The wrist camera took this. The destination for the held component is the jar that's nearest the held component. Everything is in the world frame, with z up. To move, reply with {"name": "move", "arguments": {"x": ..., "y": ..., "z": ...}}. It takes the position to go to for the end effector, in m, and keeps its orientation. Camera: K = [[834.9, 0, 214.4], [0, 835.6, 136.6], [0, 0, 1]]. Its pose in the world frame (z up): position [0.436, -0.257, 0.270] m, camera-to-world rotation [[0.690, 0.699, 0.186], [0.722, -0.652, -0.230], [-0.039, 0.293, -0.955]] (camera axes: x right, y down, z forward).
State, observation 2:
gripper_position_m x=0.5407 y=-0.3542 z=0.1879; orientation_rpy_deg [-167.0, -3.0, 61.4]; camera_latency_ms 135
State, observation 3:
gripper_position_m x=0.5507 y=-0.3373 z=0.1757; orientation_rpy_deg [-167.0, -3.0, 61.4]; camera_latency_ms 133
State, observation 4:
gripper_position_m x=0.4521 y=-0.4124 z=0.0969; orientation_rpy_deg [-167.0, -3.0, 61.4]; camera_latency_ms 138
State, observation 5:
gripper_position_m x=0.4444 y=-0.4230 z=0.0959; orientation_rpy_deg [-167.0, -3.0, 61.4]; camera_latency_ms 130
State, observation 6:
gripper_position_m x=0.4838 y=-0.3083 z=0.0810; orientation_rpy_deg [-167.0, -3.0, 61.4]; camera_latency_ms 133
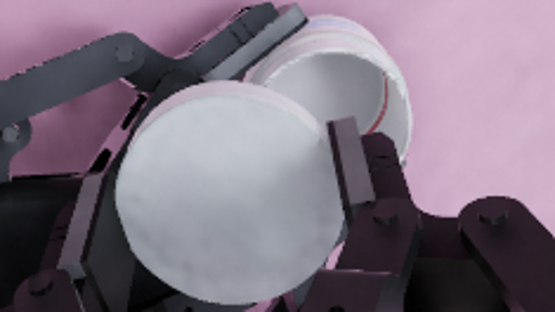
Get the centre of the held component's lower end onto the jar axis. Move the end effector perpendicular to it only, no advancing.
{"name": "move", "arguments": {"x": 0.4971, "y": -0.2845, "z": 0.0810}}
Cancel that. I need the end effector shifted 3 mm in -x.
{"name": "move", "arguments": {"x": 0.4808, "y": -0.3083, "z": 0.0810}}
